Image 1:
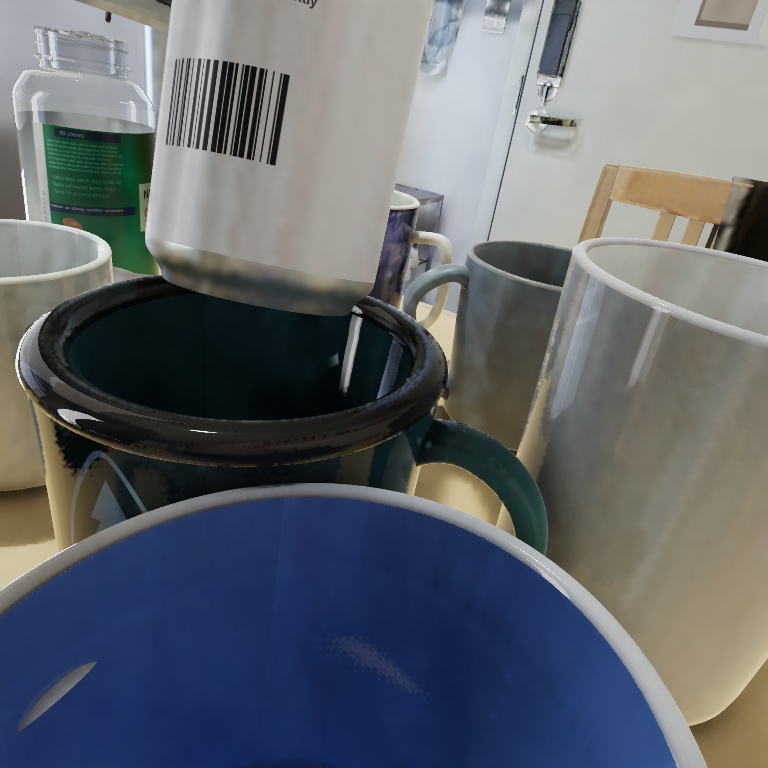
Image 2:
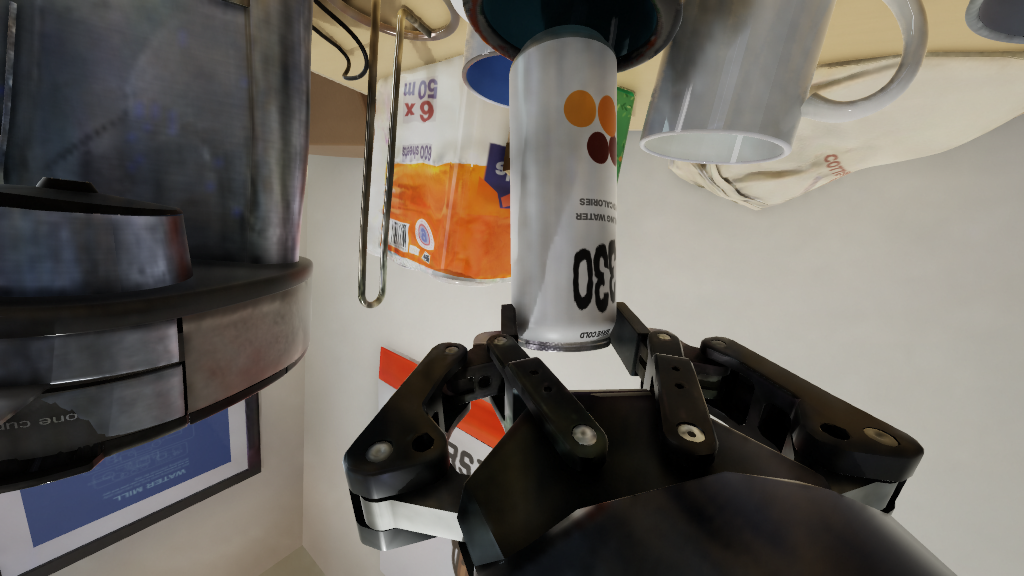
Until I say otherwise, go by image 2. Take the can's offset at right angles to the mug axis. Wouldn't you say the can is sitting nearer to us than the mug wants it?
No
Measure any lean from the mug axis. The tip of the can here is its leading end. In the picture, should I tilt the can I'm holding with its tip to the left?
No
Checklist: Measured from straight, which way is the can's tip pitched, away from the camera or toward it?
The tip is pitched 11° away from the camera.
